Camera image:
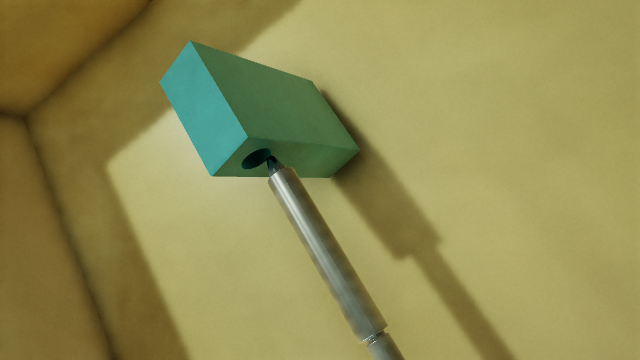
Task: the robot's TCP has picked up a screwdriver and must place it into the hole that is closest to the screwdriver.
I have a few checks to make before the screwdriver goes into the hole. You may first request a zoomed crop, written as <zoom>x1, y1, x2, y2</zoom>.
<zoom>200, 130, 330, 260</zoom>
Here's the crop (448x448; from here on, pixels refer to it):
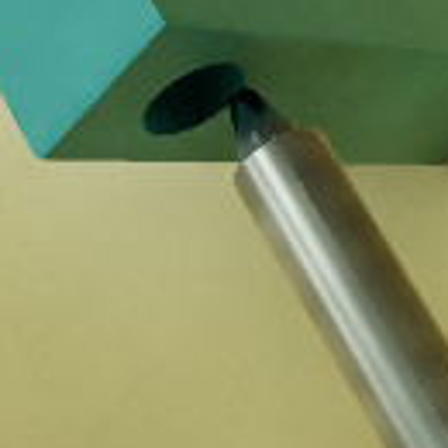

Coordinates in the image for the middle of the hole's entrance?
[194, 99]

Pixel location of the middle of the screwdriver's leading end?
[237, 90]

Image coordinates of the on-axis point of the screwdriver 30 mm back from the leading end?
[420, 398]

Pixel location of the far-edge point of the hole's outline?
[207, 120]

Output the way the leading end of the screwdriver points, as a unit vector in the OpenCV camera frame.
[-0.50, -0.79, 0.36]

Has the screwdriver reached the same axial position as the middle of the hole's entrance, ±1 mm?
yes

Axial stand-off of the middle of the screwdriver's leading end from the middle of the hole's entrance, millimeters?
0 mm

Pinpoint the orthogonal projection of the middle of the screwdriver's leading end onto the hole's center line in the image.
[195, 102]

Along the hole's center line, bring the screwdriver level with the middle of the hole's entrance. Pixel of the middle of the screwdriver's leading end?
[236, 88]

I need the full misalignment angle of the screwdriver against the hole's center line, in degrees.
1°
